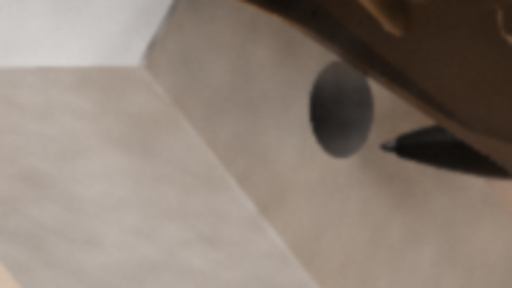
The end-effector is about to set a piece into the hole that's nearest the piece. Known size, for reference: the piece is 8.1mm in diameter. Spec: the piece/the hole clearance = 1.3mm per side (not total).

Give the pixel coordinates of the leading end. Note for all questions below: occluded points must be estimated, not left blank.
(381,146)
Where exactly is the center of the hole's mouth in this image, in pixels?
(341,109)
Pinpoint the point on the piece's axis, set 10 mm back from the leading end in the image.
(452,145)
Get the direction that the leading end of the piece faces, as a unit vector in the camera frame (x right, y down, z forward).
[-0.78, 0.05, 0.62]
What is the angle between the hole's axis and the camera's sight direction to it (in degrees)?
49.4 deg
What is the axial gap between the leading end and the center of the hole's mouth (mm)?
0.8 mm
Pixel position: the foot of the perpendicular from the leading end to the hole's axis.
(346,109)
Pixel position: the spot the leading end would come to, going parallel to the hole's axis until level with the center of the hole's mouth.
(376,146)
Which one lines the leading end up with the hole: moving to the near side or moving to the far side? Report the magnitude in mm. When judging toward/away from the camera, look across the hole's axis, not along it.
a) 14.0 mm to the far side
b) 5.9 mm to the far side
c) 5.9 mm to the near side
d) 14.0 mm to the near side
c
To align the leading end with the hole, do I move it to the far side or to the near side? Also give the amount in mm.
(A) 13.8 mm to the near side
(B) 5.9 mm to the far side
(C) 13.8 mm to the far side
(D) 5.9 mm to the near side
D
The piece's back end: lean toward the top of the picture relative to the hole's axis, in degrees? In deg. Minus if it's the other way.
0.7
